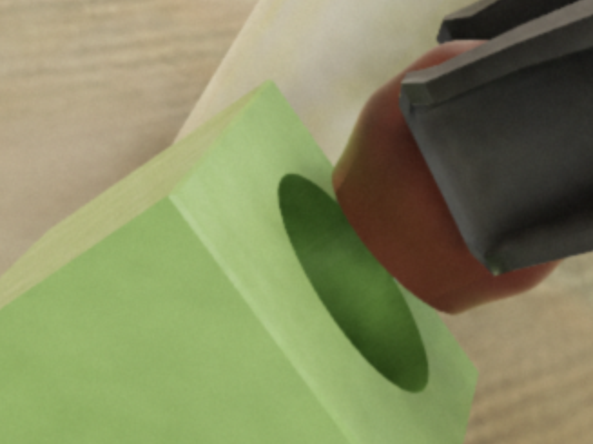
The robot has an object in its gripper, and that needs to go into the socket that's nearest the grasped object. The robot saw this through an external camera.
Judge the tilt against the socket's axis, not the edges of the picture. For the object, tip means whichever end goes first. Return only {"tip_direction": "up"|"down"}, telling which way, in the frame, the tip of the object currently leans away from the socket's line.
{"tip_direction": "down"}
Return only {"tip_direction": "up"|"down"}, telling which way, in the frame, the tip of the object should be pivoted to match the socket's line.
{"tip_direction": "up"}
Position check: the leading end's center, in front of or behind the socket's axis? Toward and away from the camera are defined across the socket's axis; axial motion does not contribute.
behind
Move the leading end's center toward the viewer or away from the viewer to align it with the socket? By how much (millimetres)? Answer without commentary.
3.6 mm toward
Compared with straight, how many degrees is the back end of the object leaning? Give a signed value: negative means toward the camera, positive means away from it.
-4°
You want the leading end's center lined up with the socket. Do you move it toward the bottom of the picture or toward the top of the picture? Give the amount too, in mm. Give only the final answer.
1.7 mm down
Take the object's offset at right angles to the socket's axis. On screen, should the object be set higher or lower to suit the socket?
lower
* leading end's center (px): (400, 238)
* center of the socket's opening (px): (355, 282)
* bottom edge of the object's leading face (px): (465, 314)
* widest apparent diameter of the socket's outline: 255 px
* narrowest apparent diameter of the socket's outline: 73 px
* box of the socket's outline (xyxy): [278, 173, 428, 392]
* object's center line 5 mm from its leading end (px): (428, 213)
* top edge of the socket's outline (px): (286, 174)
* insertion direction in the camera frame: [-0.82, 0.49, 0.30]
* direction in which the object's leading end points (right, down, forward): [-0.72, 0.59, 0.37]
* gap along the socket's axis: 7.3 mm
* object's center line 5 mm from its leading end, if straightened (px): (432, 218)
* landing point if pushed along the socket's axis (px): (355, 267)
